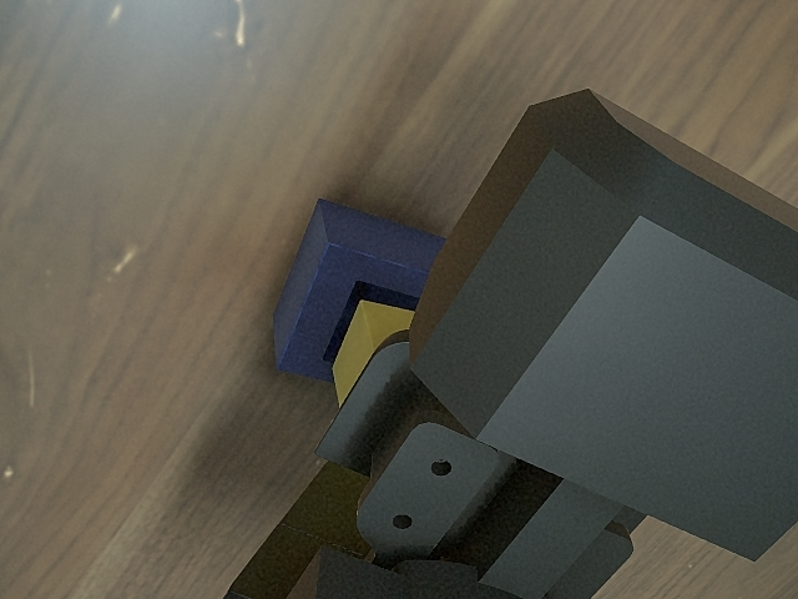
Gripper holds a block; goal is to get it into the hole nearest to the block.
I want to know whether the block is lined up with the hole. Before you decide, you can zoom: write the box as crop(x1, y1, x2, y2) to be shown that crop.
crop(310, 200, 510, 400)
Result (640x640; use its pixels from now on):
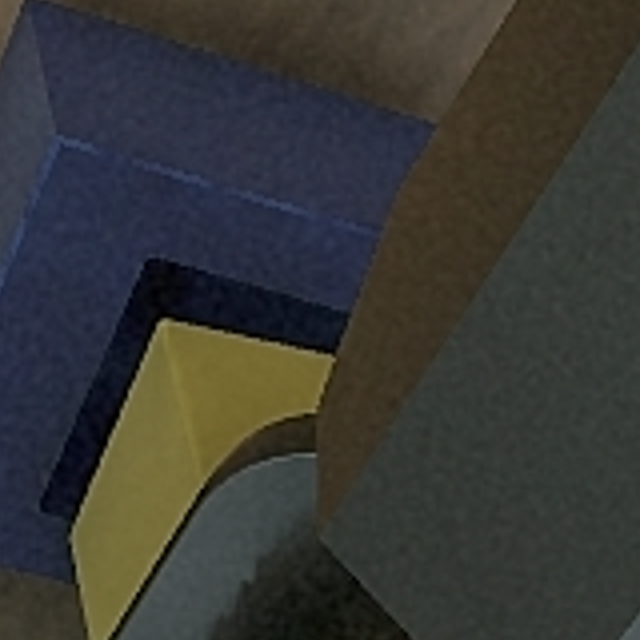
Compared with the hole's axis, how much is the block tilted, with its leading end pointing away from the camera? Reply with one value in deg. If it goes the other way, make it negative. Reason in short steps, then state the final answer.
Leading end at (241, 454)
10 mm back along its center line: (261, 523)
If it were straight, that would be at (259, 517)
The difference has a component of 5.8 px away from the camera
At about 9.4 px/mm, that's 5.8 / 9.4 = 0.6 mm
Its back end leans asin(0.6 / 10) = 3° that way, so its leading end points towards the camera
=> -3
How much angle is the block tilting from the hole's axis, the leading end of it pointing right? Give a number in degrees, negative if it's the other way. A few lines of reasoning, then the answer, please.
Leading end at (241, 454)
10 mm back along its center line: (261, 523)
If it were straight, that would be at (259, 517)
The difference has a component of 0.8 px right
At about 11.68 px/mm, that's 0.8 / 11.68 = 0.1 mm
Its back end leans asin(0.1 / 10) = 1° that way, so its leading end points left
=> -1
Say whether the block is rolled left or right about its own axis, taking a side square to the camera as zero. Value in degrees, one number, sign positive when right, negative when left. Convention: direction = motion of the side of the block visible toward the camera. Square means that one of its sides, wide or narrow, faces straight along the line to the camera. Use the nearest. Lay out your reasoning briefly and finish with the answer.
Across its leading end, its midline runs from (111, 428) to (366, 479)
Square to the camera, that would run from (108, 493) to (374, 415)
So it's rolled about 34° right
=> 34
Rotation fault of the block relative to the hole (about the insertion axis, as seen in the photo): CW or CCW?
CCW
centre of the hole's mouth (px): (234, 424)
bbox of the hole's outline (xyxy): [35, 254, 436, 579]
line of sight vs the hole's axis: 34 degrees
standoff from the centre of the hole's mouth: 4.7 mm
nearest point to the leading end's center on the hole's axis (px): (242, 452)
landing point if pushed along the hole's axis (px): (233, 426)
